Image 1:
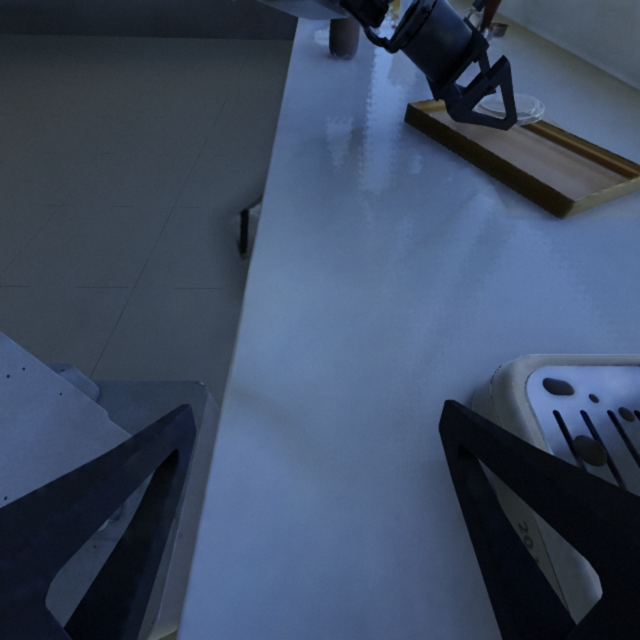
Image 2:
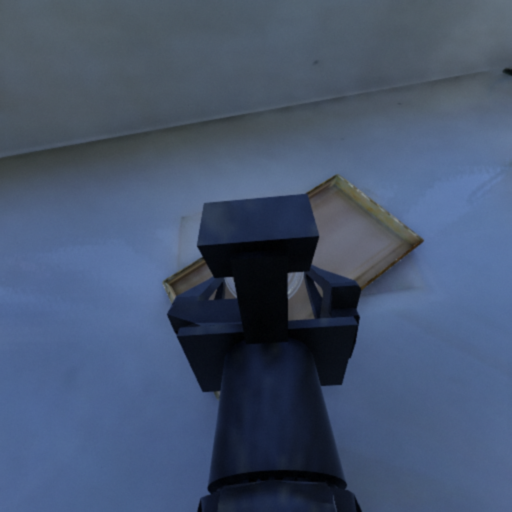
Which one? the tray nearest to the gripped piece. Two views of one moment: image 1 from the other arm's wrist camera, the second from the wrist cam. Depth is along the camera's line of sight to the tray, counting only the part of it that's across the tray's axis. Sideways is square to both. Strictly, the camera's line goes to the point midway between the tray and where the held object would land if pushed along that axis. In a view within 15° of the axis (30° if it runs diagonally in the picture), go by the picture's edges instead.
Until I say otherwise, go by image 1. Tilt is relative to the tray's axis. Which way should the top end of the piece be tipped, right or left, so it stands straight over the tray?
It should be tipped right.
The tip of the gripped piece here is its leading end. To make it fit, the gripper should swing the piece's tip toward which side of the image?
Left
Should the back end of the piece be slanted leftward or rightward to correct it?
It should be slanted rightward.
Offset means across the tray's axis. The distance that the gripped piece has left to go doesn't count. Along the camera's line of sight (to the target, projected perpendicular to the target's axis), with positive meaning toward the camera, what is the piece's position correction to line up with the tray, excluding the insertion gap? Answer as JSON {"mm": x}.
{"mm": 27.5}
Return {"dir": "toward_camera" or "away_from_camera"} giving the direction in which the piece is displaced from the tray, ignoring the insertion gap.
{"dir": "away_from_camera"}
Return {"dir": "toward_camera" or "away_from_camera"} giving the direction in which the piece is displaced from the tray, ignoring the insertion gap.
{"dir": "away_from_camera"}
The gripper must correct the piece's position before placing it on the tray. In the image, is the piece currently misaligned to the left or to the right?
To the left
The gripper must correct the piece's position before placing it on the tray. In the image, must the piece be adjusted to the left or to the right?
To the right
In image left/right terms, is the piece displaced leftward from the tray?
Yes
